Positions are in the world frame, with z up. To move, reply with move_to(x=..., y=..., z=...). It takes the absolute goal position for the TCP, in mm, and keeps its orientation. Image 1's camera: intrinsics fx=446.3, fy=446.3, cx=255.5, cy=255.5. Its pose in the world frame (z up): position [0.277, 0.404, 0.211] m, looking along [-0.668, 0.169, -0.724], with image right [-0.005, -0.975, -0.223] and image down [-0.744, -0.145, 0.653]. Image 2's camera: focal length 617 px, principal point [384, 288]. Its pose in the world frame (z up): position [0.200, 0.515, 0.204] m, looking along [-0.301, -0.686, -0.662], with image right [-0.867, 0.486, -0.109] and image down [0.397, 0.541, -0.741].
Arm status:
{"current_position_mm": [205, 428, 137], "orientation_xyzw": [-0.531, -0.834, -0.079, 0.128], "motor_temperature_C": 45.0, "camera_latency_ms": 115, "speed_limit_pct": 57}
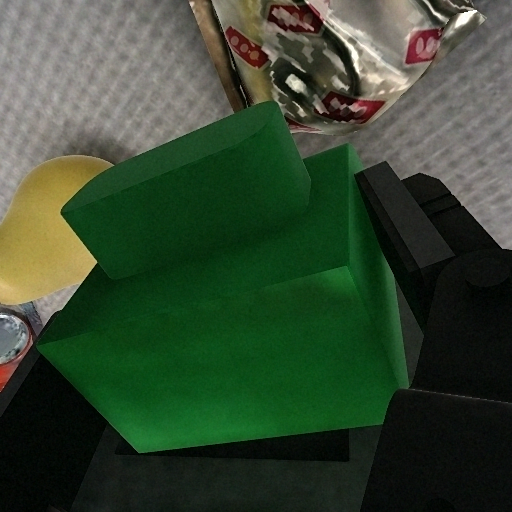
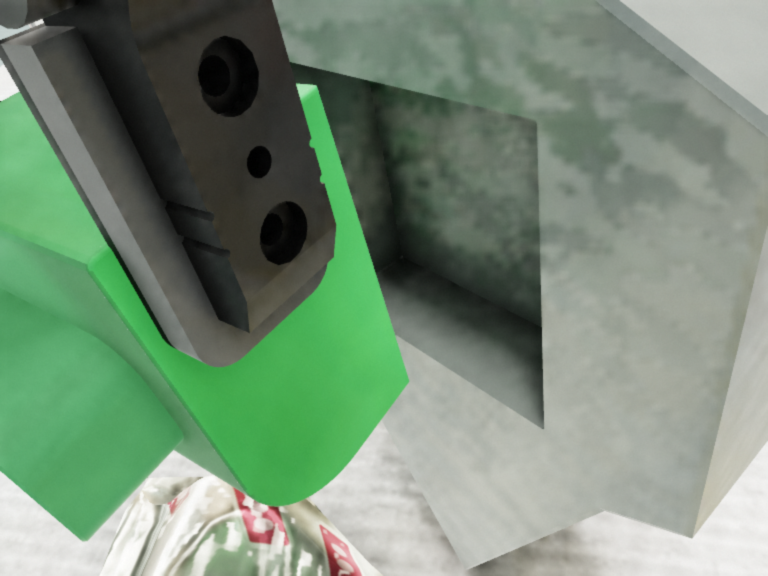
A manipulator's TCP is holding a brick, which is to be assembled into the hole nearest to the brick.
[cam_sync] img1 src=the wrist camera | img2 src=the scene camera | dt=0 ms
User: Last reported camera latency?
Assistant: 115 ms

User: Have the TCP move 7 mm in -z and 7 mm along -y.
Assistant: move_to(x=205, y=421, z=130)

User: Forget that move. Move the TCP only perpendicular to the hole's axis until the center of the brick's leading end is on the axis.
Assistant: move_to(x=201, y=446, z=128)
